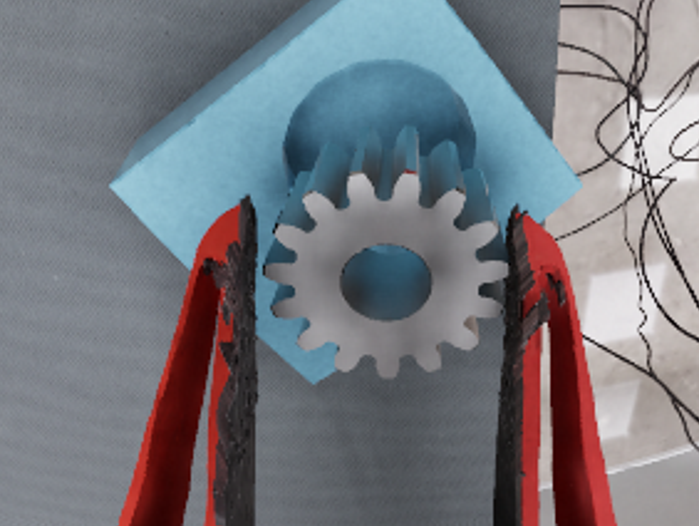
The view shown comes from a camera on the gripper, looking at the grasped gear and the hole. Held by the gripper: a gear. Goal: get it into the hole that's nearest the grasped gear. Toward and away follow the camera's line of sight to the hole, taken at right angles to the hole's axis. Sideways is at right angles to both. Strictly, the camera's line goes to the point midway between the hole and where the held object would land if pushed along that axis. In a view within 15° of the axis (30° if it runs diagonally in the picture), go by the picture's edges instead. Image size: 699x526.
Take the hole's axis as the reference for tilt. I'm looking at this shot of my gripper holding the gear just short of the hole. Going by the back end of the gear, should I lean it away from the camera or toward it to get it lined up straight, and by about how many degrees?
Away from the camera, 4.4°

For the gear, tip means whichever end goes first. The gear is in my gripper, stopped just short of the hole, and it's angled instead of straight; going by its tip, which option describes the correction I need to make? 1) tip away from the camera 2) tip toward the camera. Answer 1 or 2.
2

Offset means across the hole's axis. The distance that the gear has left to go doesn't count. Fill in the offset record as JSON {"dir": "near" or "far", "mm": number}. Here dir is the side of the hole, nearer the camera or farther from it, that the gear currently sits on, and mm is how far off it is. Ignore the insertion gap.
{"dir": "far", "mm": 7.7}

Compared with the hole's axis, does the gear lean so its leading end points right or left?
Right

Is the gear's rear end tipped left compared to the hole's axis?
Yes

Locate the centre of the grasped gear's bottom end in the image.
(390,221)

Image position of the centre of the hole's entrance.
(381,154)

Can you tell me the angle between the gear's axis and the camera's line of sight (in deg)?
25.0

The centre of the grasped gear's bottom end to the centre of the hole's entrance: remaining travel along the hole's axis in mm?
17.5 mm

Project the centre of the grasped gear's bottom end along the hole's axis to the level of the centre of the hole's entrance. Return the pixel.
(378,188)
